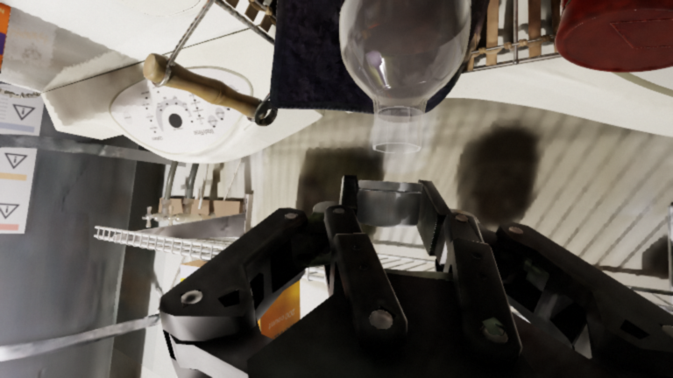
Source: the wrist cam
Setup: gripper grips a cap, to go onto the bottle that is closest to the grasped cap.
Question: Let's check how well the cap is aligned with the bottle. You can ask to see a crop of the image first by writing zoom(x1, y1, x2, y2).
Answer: zoom(320, 120, 450, 250)
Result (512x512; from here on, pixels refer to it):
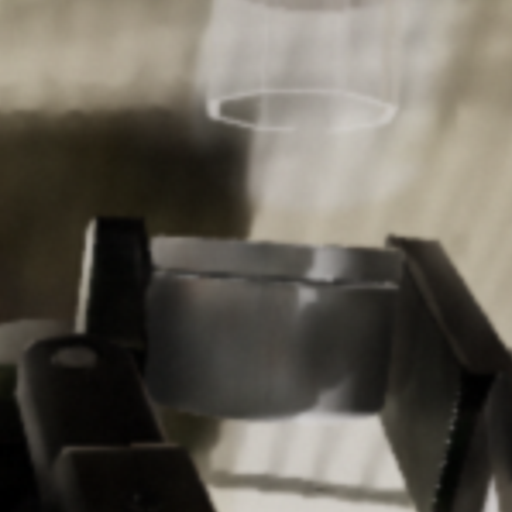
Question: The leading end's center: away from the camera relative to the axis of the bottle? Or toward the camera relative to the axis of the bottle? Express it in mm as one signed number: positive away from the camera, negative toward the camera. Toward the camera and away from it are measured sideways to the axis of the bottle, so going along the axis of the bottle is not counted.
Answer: -12.0
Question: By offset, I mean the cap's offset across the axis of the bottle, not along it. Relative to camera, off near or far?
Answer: Near
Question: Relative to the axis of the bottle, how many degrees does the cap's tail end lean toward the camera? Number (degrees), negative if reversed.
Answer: -7
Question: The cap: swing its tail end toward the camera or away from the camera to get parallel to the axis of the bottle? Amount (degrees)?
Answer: 7° toward
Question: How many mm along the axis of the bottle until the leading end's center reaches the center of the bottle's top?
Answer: 19.3 mm
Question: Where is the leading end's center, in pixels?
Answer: (275, 242)
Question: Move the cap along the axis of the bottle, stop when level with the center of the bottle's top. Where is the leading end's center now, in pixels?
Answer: (284, 90)
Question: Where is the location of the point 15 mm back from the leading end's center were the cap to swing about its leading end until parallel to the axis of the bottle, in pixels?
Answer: (269, 362)
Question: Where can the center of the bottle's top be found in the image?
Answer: (300, 112)
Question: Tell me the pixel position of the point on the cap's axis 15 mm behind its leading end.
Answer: (269, 362)
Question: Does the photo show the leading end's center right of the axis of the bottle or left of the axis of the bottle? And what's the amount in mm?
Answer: 2.3 mm left
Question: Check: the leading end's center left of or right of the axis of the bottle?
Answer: left
